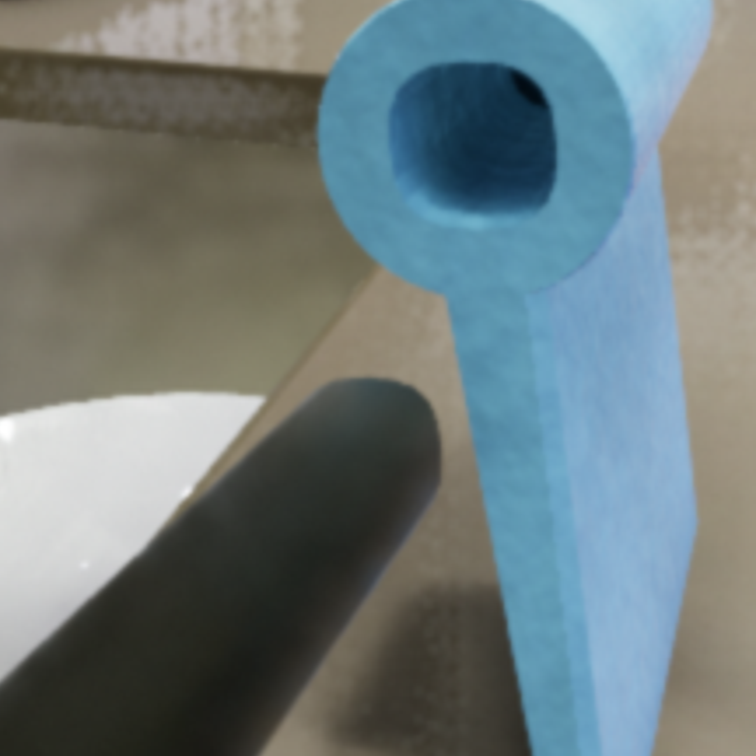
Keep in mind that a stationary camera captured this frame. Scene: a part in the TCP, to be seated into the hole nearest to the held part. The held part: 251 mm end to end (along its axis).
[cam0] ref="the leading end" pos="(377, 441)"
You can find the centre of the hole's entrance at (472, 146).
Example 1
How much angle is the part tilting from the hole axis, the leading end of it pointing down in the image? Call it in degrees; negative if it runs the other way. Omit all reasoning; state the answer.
6
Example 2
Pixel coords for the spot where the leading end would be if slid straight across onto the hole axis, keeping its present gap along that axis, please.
(352, 267)
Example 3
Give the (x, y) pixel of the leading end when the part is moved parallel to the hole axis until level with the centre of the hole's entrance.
(489, 280)
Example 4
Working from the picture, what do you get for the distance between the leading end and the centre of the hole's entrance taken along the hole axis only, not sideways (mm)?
26.2 mm
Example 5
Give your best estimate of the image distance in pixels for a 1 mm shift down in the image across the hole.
14.0
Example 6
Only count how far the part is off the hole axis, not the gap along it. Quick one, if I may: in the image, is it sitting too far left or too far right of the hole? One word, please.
right
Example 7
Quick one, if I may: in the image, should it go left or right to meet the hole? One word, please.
left
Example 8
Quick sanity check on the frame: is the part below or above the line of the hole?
Below
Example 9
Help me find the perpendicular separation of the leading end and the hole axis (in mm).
9.7 mm
